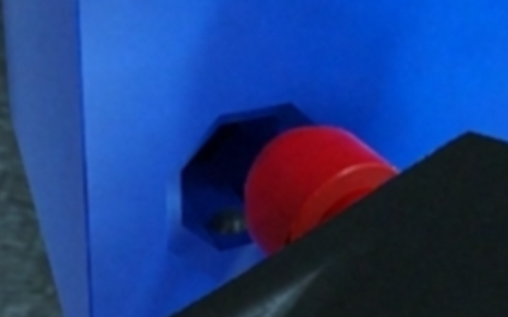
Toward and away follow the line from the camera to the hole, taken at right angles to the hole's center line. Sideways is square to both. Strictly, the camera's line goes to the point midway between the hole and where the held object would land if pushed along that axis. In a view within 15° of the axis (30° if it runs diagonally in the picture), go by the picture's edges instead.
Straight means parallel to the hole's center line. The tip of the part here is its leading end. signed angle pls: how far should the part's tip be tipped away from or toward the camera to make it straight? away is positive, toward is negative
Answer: +6°
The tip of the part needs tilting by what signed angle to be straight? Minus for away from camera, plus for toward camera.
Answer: -6°
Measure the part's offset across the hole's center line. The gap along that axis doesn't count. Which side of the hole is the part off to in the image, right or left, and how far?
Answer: Right, 4.5 mm
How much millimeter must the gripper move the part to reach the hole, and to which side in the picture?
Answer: 4.5 mm to the left
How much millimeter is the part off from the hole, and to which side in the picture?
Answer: 4.5 mm to the right
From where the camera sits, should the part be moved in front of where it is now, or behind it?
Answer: behind
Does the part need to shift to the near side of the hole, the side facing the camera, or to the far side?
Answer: far
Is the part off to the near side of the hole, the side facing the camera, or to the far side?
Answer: near
